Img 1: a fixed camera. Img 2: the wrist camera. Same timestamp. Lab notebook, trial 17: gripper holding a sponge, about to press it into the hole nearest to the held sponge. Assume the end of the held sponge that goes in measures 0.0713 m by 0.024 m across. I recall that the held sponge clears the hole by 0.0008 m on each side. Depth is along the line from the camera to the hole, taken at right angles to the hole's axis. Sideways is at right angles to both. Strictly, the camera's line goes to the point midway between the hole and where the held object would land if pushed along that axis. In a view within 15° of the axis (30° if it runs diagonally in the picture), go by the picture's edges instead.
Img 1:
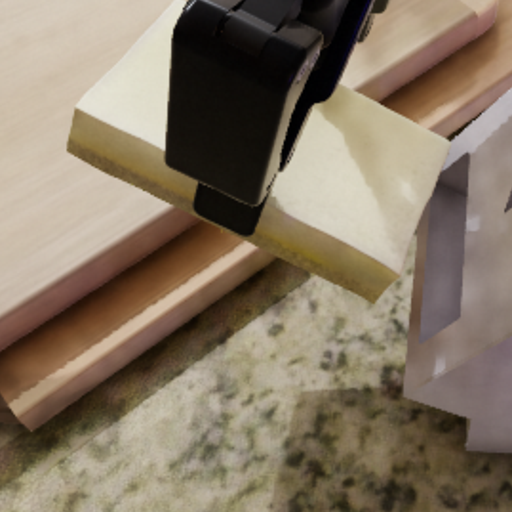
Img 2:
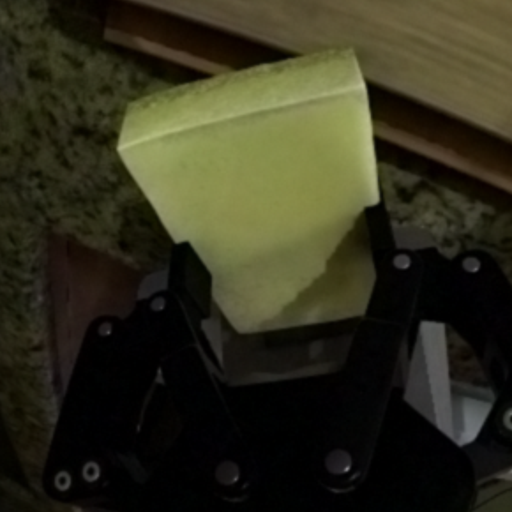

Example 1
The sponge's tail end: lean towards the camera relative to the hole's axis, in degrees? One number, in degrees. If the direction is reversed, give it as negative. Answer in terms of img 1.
-18

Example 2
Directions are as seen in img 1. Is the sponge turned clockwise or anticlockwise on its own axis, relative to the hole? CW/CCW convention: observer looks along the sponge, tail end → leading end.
Anticlockwise

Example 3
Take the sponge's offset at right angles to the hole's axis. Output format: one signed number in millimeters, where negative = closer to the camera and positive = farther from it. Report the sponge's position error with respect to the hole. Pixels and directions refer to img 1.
5.2

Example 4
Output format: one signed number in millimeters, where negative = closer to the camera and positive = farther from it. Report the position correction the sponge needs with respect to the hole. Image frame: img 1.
-5.2

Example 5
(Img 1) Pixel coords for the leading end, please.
x=418, y=219

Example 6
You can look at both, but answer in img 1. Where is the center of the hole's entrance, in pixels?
x=445, y=241

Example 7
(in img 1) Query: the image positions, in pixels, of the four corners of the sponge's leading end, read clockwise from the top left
x=453, y=141, x=403, y=272, x=378, y=308, x=430, y=177

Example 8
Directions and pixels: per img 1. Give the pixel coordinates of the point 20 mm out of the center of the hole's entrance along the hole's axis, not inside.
x=399, y=221

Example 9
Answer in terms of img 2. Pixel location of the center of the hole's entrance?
x=312, y=315

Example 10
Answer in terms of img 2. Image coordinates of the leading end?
x=313, y=303

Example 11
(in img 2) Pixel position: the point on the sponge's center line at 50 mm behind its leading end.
x=287, y=236

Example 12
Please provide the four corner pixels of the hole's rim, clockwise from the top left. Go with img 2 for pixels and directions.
x=245, y=305, x=381, y=271, x=390, y=324, x=248, y=354

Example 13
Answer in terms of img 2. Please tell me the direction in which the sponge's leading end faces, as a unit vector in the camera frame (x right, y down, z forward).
[0.16, 0.64, 0.76]

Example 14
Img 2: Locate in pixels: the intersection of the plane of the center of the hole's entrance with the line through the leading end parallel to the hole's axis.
x=323, y=308

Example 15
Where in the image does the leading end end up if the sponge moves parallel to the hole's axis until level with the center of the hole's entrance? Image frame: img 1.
x=443, y=231

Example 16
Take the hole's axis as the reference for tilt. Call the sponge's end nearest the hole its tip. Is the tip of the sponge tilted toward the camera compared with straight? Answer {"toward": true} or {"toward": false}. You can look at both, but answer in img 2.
{"toward": false}

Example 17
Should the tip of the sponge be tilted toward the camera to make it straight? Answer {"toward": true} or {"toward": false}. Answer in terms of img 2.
{"toward": true}
